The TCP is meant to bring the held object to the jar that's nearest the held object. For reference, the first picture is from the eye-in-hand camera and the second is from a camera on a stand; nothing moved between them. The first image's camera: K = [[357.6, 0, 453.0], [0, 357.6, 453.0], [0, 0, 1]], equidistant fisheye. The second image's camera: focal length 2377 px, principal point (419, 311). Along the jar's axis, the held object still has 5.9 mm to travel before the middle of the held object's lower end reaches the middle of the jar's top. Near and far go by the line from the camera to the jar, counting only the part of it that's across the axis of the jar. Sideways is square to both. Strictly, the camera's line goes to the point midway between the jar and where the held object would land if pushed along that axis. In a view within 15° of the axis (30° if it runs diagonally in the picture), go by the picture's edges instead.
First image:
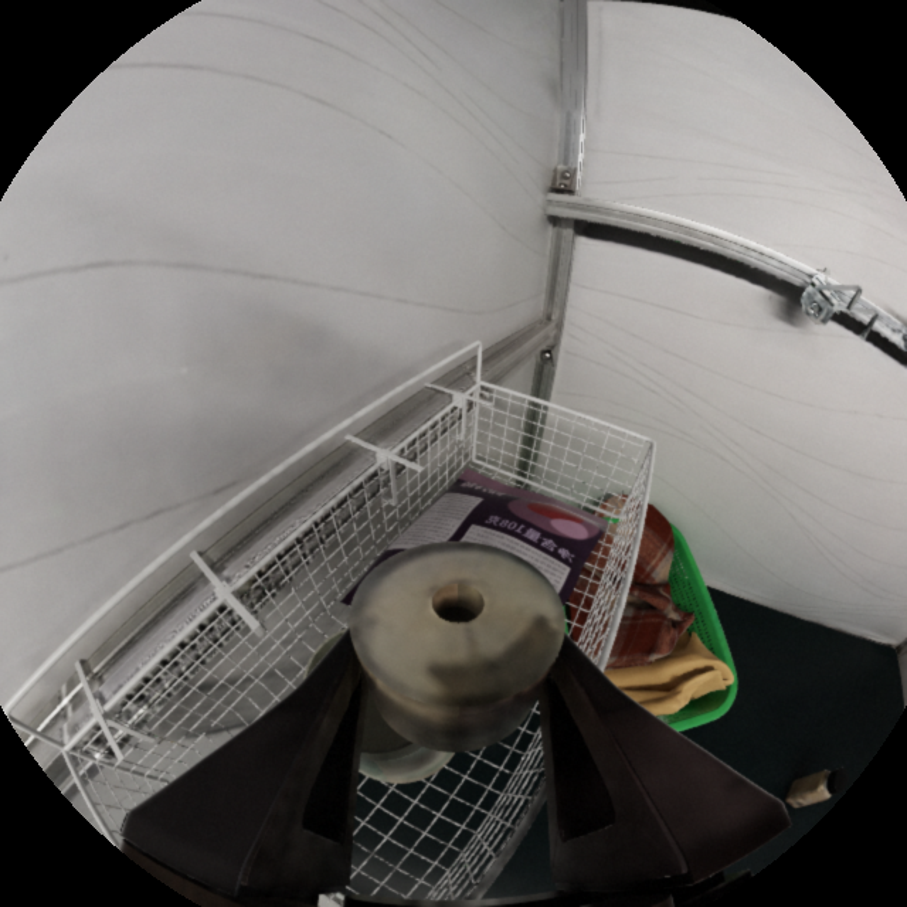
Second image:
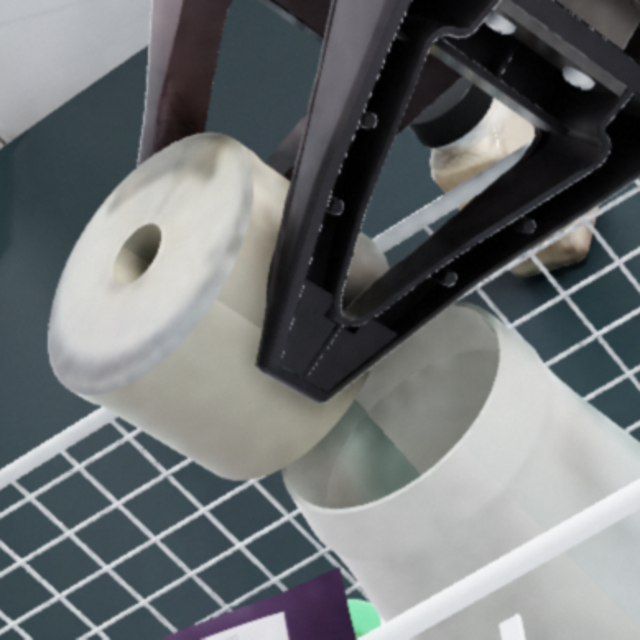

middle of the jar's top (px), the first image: (371, 684)
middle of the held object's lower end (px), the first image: (454, 676)
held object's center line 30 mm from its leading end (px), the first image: (457, 618)
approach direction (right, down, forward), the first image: [-0.03, 0.80, 0.61]
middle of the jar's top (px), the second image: (390, 404)
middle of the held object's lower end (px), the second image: (288, 353)
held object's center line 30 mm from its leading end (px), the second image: (164, 272)
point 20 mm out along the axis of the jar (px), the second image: (322, 330)
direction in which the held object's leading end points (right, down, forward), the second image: [0.67, 0.47, 0.57]
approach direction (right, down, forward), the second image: [0.55, 0.63, 0.54]
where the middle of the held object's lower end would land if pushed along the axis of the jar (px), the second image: (308, 373)
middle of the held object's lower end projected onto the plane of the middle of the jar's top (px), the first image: (453, 681)
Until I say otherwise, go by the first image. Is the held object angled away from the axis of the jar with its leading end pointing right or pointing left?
left
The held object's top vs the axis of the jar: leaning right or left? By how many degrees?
right, 3 degrees
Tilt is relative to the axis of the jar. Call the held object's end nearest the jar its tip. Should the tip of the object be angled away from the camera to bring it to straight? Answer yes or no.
yes
